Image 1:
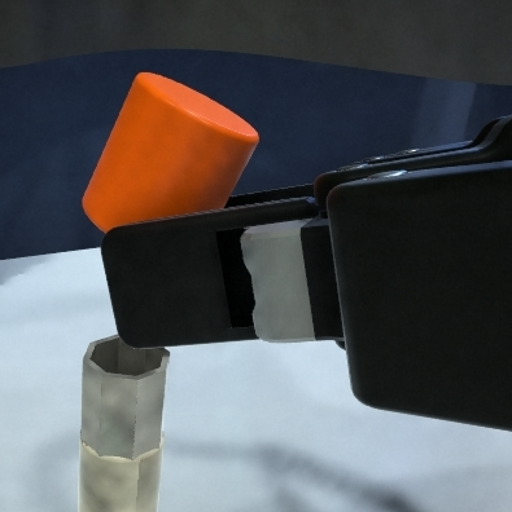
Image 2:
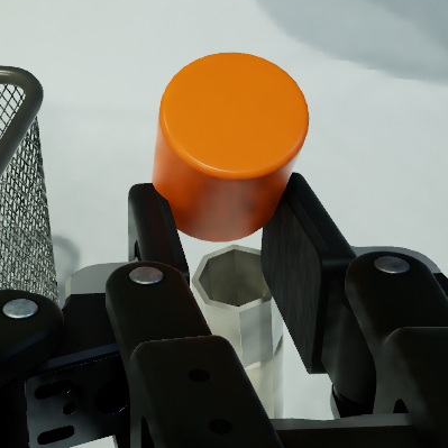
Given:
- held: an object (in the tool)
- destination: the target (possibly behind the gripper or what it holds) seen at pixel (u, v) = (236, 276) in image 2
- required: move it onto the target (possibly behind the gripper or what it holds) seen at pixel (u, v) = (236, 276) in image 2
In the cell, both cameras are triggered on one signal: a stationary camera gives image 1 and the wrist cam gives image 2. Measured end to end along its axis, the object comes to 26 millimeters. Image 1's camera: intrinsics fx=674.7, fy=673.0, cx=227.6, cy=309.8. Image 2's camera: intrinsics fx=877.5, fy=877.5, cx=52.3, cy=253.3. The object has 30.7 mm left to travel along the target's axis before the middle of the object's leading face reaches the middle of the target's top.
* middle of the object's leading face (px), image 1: (140, 229)
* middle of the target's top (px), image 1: (127, 355)
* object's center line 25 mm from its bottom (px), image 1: (197, 111)
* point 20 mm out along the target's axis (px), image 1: (131, 272)
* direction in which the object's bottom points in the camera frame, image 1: [-0.46, 0.80, 0.38]
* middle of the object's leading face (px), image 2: (215, 186)
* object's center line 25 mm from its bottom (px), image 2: (233, 115)
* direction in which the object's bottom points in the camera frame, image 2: [0.05, 0.39, 0.92]
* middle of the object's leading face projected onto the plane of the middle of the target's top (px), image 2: (226, 287)
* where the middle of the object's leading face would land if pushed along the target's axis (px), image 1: (133, 363)

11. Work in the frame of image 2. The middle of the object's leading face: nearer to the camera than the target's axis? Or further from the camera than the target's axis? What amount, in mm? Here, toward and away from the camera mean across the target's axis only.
nearer, 2.8 mm

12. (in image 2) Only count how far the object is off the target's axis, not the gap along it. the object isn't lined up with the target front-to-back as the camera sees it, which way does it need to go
back, away from the camera

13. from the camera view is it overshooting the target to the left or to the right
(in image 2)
to the left

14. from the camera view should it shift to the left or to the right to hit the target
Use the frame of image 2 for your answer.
to the right

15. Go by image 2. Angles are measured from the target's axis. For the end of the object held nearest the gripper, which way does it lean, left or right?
right

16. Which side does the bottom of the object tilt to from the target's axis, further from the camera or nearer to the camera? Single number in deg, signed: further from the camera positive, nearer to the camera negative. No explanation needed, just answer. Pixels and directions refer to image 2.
+19

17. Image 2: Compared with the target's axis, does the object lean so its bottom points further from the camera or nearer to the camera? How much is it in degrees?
further, 19°
